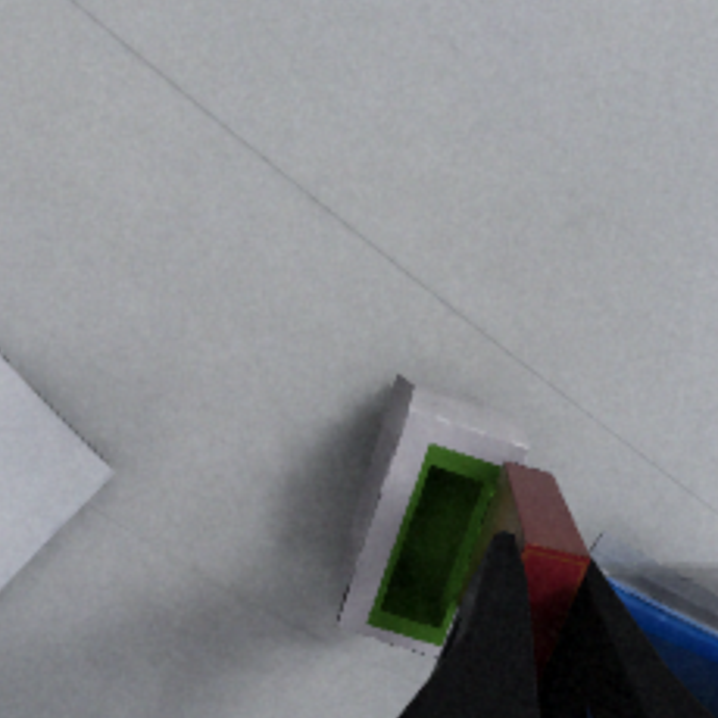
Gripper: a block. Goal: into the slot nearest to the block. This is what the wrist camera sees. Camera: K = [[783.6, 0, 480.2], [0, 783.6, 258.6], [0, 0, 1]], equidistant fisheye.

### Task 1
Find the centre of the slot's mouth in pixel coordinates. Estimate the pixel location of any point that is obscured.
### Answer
(435, 550)
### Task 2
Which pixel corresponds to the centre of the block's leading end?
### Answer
(503, 536)
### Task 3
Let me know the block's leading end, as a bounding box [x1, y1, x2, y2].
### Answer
[456, 458, 552, 608]
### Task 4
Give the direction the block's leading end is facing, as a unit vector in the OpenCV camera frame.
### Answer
[-0.05, -0.04, 1.00]
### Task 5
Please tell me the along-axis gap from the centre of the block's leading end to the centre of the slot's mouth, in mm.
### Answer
4.7 mm
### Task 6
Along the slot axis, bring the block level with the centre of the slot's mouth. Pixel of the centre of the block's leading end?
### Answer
(502, 528)
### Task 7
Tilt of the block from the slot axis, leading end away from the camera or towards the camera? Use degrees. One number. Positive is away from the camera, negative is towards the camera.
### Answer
-1
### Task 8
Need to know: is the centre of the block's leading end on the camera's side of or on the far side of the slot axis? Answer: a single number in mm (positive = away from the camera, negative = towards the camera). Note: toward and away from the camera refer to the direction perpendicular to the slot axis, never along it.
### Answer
-4.2
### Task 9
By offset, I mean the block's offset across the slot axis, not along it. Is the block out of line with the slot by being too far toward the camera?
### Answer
Yes
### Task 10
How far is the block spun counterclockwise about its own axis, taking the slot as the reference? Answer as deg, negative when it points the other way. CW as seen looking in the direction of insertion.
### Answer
2
